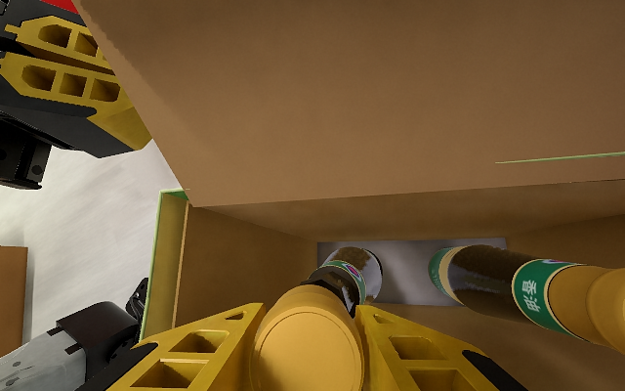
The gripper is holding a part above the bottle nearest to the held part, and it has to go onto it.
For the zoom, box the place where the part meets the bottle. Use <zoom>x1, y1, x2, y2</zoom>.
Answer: <zoom>260, 231, 420, 391</zoom>
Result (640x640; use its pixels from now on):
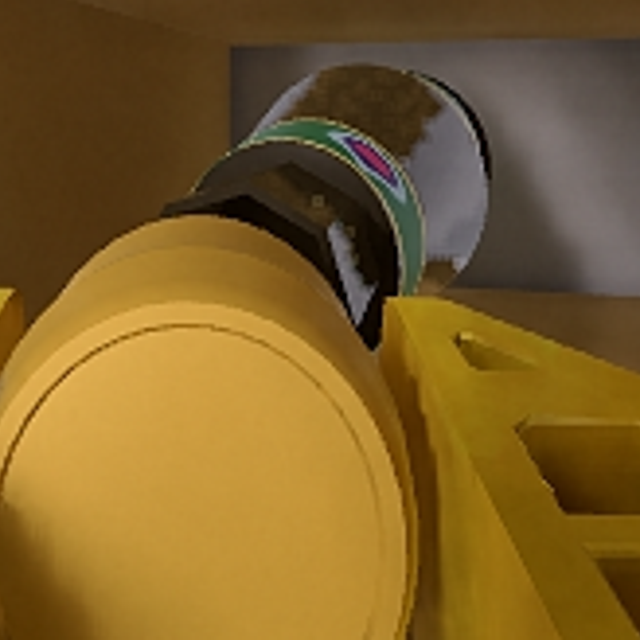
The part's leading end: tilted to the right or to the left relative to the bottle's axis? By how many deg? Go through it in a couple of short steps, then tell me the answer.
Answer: Leading end at (198, 389)
30 mm back along its center line: (188, 516)
If it were straight, that would be at (85, 512)
The difference has a component of 98.5 px to the right
At about 13.27 px/mm, that's 98.5 / 13.27 = 7.4 mm
Its rear end leans asin(7.4 / 30) = 14° that way, so its leading end points to the left
Final answer: 14 degrees left
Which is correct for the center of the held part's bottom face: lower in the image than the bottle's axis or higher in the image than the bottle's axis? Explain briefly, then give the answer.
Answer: Leading end at (198, 389), bottle at (235, 307)
Gap along the axis ≈ 14.7 mm
Pushed straight on, it lands at (233, 352)
Its miss has a component of 45.4 px toward the bottom of the picture
Scale that way ≈ 9.27 px/mm
Offset = 45.4 / 9.27 = 4.9 mm
Final answer: Lower
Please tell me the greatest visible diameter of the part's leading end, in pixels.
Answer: 366
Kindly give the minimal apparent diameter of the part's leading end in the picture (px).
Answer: 328
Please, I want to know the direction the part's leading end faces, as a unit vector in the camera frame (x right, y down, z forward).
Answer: [0.01, 0.25, 0.97]
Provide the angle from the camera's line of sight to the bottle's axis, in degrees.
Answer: 18
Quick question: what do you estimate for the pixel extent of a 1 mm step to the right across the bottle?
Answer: 8.2
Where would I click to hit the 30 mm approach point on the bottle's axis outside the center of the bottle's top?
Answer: (155, 379)
